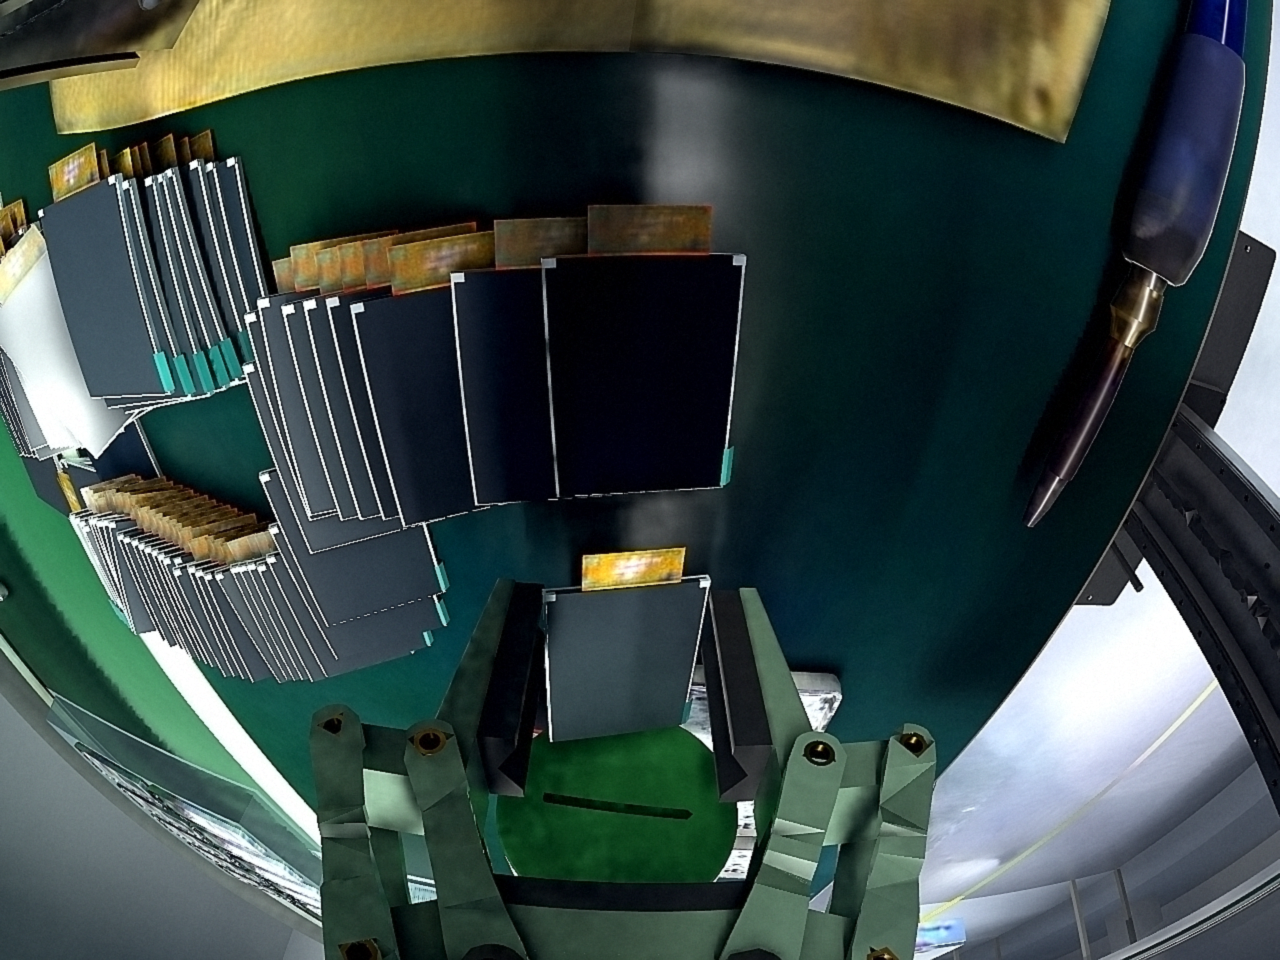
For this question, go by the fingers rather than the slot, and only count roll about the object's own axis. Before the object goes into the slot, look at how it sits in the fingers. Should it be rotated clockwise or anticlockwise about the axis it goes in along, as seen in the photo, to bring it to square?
It should be rotated clockwise.
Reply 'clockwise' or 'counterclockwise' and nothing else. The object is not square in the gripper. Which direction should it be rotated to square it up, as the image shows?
clockwise
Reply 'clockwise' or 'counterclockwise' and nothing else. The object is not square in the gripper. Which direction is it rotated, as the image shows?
counterclockwise
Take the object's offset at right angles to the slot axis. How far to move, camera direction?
24 mm toward the camera.
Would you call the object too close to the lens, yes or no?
No
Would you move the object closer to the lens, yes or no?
Yes
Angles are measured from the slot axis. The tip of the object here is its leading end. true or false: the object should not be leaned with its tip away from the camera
false
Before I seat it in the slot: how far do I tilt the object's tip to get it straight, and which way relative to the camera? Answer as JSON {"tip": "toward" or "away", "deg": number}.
{"tip": "away", "deg": 6.7}
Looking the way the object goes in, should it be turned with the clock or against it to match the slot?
With it
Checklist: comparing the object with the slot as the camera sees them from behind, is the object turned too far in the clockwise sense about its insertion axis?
No
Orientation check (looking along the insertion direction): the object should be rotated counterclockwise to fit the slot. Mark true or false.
False
